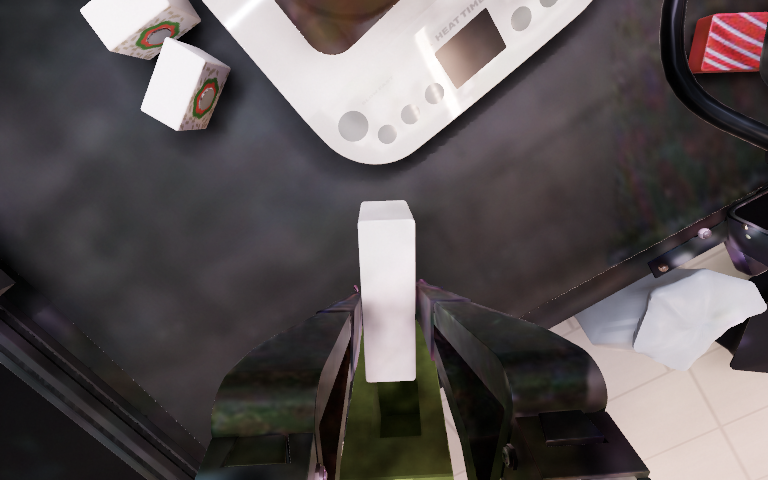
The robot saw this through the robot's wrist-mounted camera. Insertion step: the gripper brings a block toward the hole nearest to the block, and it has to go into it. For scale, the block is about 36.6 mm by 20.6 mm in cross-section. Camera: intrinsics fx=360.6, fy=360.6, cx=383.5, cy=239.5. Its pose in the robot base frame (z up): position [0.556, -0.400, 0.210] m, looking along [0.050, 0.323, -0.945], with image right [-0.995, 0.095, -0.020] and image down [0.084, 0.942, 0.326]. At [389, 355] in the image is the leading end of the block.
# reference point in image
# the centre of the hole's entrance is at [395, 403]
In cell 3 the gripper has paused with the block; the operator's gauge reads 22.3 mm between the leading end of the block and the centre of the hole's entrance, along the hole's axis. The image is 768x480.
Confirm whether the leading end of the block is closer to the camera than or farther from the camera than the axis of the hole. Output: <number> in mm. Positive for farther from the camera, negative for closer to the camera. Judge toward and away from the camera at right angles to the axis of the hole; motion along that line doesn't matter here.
6
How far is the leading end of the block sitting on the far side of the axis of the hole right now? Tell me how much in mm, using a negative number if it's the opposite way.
6
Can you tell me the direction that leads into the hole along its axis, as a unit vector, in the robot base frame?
[-0.02, 1.00, 0.00]
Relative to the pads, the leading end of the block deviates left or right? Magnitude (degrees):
right, 0.8°
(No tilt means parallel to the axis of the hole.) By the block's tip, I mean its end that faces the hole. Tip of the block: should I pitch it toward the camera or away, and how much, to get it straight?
Away, 1.5°
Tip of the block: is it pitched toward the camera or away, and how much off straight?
Toward, 1.5°
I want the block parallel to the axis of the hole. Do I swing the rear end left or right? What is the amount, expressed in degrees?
left, 5.0°
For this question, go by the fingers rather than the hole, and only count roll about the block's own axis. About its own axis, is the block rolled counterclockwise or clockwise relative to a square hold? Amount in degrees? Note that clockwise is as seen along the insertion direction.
clockwise, 1.7°
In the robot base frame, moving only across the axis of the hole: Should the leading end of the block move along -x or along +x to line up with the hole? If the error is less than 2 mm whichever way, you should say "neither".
neither
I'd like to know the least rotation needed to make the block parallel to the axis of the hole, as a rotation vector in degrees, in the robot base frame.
[-2, 0, 5]
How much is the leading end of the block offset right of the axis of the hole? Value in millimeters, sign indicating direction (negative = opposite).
0
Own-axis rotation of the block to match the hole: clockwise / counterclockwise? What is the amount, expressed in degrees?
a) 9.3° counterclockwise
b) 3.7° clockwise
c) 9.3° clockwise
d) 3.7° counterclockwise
b
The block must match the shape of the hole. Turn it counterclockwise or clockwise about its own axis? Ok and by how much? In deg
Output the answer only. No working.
clockwise, 3.7°
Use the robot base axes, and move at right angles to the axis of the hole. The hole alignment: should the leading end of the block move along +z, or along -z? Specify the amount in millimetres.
+z, 5 mm
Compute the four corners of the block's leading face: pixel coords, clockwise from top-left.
[367, 334], [407, 333], [416, 381], [365, 383]
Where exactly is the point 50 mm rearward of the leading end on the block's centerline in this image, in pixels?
[386, 252]
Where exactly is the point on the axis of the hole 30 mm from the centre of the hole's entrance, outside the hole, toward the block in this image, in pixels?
[388, 348]
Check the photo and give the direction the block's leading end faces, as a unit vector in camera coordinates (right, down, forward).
[0.03, 0.96, 0.29]
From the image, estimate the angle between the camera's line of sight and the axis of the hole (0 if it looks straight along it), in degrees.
46.9°
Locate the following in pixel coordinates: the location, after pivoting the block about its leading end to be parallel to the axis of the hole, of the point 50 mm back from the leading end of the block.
[375, 254]
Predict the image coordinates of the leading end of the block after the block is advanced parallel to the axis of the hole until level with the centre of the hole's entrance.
[394, 394]
